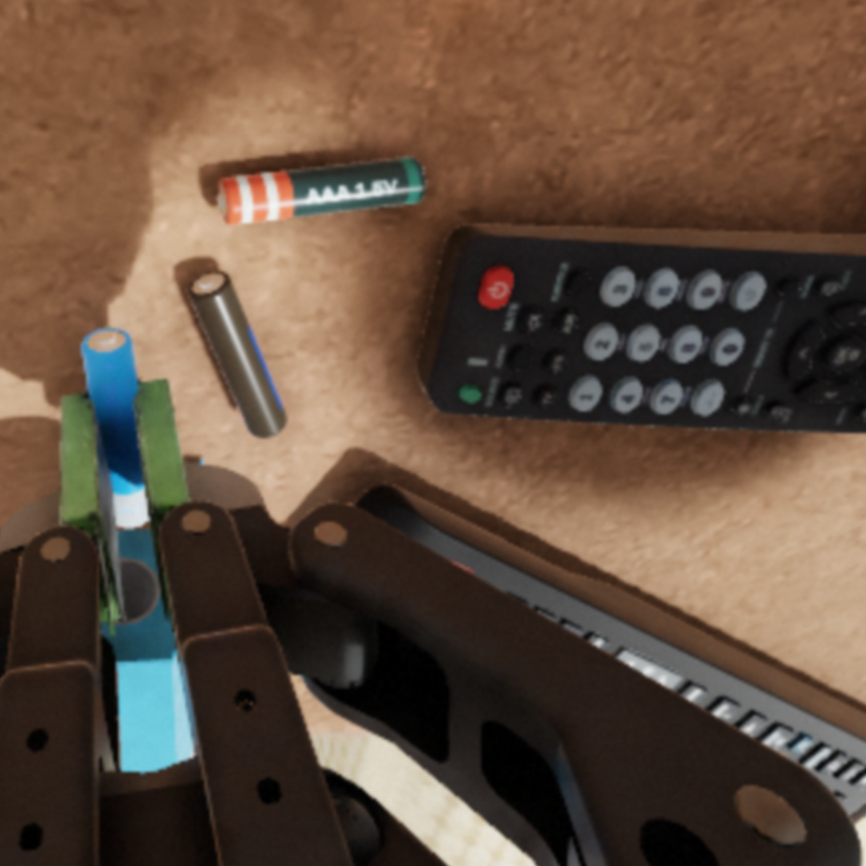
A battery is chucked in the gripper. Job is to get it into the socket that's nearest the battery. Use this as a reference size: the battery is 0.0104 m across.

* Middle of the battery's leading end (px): (131, 510)
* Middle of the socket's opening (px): (122, 589)
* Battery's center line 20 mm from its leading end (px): (120, 435)
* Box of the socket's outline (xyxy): [89, 561, 156, 621]
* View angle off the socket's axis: 40°
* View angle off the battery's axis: 46°
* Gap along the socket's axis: 10.8 mm
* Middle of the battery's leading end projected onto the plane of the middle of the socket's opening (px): (133, 548)
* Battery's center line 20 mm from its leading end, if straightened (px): (126, 436)
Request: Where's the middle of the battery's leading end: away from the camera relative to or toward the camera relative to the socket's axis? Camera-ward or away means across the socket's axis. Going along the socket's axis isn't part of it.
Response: Away
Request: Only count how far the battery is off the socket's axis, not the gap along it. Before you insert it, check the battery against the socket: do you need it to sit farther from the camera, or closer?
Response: Closer
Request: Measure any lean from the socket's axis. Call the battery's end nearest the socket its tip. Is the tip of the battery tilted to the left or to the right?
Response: The tip is tilted to the right.
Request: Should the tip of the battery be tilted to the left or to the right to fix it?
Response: The tip should be tilted to the left.
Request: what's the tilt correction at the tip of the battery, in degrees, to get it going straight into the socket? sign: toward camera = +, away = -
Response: -2°
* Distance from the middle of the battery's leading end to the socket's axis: 10.7 mm
